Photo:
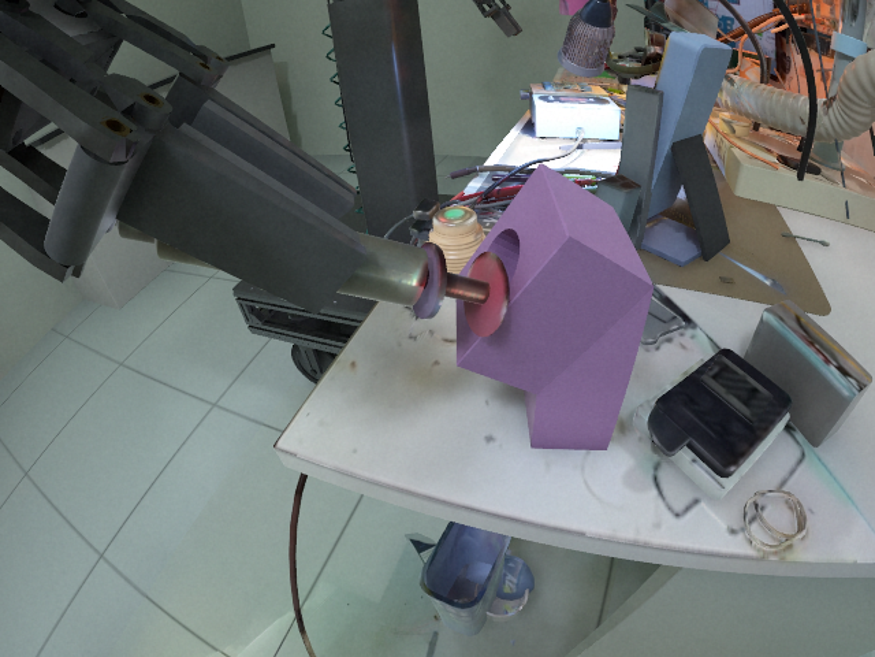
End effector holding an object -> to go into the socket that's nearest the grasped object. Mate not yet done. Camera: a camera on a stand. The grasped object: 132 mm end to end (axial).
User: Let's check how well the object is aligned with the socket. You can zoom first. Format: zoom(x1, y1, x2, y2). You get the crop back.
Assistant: zoom(290, 180, 570, 460)
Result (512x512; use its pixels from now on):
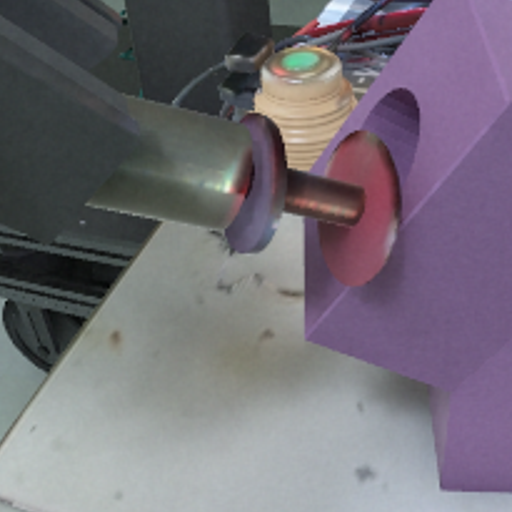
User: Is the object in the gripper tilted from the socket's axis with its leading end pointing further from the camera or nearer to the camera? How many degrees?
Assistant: 8° further
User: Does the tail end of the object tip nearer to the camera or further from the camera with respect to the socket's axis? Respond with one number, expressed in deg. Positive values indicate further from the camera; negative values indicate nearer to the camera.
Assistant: -8
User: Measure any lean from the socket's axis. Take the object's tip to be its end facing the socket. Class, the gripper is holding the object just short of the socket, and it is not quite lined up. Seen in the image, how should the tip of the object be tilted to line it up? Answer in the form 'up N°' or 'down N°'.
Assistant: down 9°
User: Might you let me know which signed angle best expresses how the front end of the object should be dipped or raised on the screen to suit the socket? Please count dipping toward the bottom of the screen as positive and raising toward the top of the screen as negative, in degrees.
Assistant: +9°
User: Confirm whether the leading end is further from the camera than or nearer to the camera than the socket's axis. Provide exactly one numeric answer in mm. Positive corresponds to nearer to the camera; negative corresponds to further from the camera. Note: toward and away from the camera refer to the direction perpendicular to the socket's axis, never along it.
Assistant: 11.0
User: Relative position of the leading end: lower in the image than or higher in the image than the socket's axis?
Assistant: lower
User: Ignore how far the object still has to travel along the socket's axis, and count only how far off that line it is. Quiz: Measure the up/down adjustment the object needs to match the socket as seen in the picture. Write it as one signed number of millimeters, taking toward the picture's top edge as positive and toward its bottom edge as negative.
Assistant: +11.0 mm
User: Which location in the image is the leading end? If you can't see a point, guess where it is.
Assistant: x=364, y=208
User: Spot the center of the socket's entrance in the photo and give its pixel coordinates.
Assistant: x=380, y=154
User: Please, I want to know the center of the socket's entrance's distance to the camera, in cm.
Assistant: 17.0 cm
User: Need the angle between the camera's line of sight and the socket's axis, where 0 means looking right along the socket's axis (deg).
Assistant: 68
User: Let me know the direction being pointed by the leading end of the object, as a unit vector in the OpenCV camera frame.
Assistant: [0.89, 0.16, 0.42]
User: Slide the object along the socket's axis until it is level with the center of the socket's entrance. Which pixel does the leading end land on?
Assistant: x=377, y=214
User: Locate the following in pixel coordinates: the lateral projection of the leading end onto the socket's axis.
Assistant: x=368, y=148
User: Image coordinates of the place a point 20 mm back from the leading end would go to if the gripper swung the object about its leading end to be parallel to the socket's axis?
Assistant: x=272, y=168
